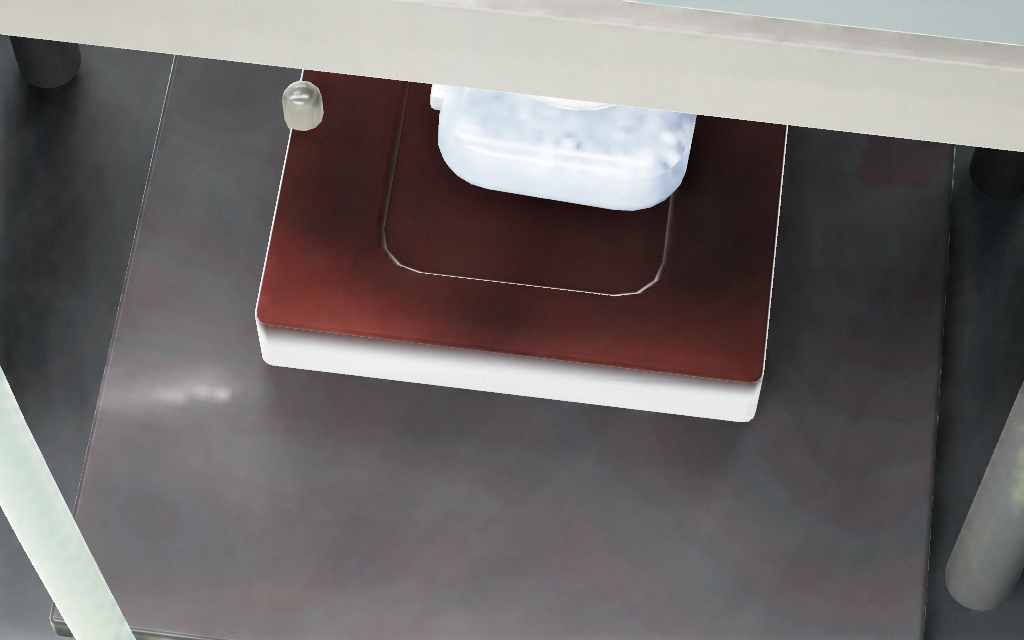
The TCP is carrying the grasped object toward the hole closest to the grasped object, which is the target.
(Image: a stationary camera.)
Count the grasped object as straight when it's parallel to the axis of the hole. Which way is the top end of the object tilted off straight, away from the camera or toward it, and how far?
Away from the camera, 14 degrees

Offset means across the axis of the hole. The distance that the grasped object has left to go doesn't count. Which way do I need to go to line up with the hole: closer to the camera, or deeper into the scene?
Closer to the camera.

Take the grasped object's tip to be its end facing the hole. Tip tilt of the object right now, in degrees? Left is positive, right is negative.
+2°

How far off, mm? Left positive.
-5.8 mm

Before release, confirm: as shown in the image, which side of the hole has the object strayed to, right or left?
Right

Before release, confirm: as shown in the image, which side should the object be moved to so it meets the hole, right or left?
Left
